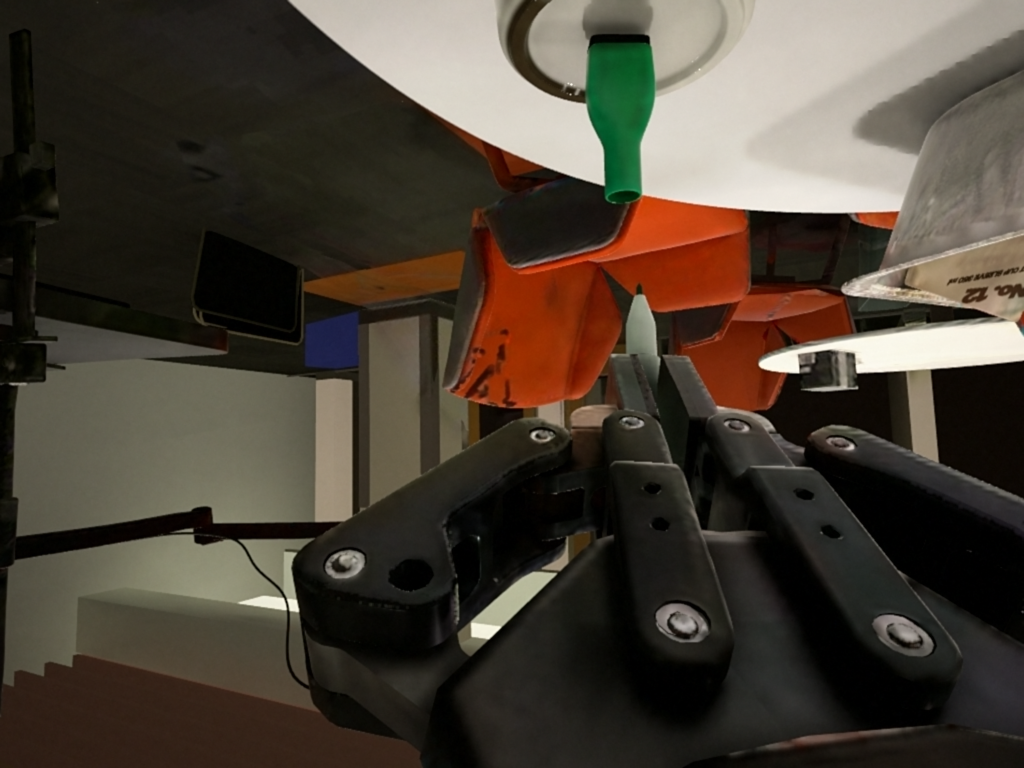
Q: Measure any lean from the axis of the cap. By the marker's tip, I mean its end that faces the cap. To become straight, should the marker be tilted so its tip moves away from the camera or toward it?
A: It should be tilted so its tip moves toward the camera.
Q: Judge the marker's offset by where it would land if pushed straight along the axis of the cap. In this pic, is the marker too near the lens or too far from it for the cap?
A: Too far
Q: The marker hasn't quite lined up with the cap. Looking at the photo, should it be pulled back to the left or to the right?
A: It should be pulled back to the left.
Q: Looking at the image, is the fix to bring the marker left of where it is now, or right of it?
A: The fix is to bring it left.
